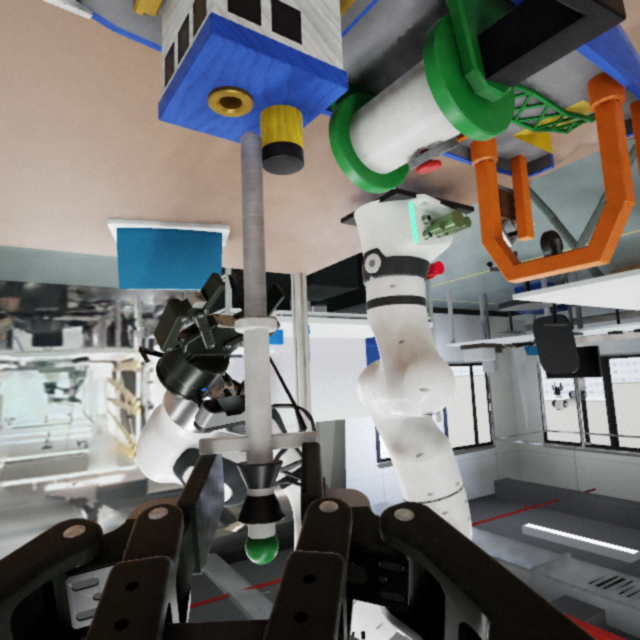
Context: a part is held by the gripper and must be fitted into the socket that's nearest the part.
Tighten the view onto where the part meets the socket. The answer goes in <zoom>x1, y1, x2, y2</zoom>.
<zoom>170, 60, 300, 190</zoom>
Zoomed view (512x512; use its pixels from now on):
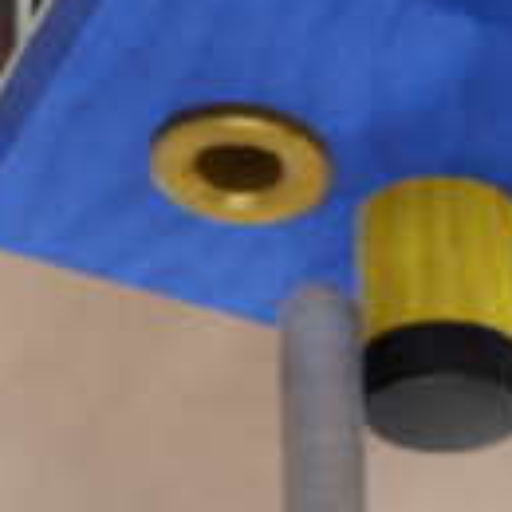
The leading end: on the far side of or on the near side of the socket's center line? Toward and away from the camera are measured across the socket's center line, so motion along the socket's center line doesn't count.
Far side
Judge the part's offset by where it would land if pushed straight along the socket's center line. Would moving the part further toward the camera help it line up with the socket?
Yes
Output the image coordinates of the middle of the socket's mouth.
(239, 177)
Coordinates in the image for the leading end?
(318, 294)
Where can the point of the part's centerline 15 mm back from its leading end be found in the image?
(322, 438)
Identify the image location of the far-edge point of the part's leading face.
(318, 315)
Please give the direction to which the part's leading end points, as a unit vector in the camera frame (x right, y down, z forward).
[-0.05, -0.98, 0.17]
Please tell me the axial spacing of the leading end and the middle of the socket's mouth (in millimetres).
10 mm
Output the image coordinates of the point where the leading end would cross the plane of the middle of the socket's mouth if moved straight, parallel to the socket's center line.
(316, 201)
